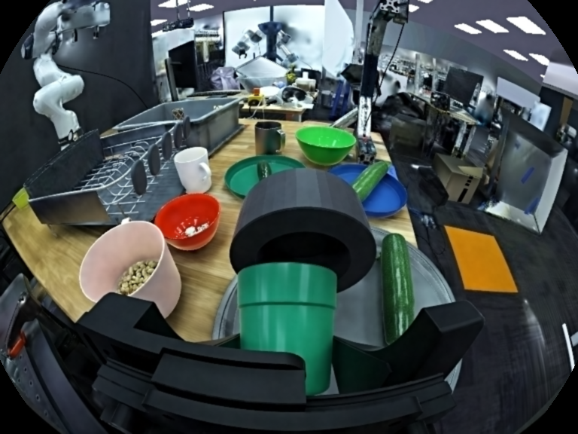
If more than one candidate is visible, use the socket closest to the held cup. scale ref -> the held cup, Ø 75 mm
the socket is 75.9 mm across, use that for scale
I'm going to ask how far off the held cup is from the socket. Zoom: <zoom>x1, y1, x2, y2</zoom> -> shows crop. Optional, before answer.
<zoom>180, 184, 430, 434</zoom>
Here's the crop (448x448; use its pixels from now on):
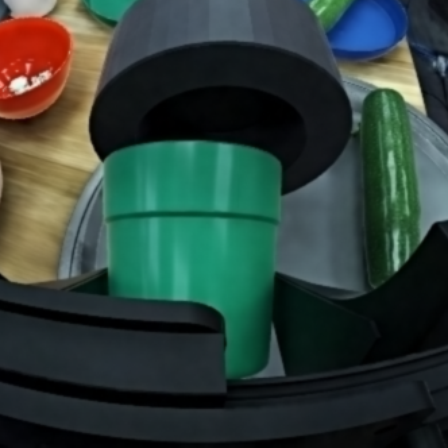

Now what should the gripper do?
Tilt the held cup's rear end 16.2° closer to the camera, pivoting on its leading end. Shift the held cup 13 mm right and 1 mm closer to the camera. Then slide it straight in.

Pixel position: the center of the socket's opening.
(221, 146)

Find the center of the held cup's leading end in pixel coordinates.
(192, 170)

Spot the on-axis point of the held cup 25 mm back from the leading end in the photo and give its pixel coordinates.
(191, 228)

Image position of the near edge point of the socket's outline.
(223, 85)

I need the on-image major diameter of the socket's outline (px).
172

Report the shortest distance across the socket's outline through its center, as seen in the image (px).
103

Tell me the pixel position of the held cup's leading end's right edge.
(280, 169)

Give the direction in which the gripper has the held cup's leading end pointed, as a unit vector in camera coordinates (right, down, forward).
[0.01, -0.84, 0.54]

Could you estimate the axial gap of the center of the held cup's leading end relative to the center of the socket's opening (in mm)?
12

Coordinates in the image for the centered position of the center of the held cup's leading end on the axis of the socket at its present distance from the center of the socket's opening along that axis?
(222, 169)

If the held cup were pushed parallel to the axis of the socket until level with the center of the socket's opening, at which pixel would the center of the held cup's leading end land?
(192, 148)

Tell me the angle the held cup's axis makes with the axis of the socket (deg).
16.2
